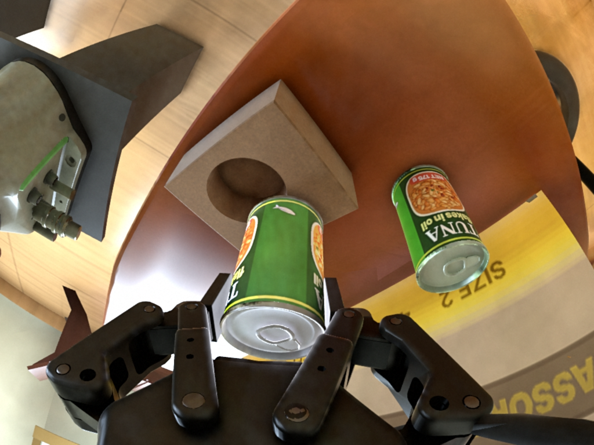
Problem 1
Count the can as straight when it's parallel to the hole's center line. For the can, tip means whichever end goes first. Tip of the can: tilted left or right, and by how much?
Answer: Right by 2°
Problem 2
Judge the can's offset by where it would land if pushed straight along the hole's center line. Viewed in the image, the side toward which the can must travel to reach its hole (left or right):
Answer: Left
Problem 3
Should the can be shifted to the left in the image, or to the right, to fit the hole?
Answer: It should be shifted to the left.
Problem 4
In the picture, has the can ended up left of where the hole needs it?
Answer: No
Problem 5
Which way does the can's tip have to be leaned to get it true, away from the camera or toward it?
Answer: Toward
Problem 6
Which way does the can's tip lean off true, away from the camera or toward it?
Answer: Away
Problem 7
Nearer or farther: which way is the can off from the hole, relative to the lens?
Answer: Farther
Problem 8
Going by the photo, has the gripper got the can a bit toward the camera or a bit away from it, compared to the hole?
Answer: A bit away from the camera, 20.9 mm.
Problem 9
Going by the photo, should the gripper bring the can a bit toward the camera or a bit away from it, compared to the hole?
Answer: A bit toward the camera, 20.9 mm.
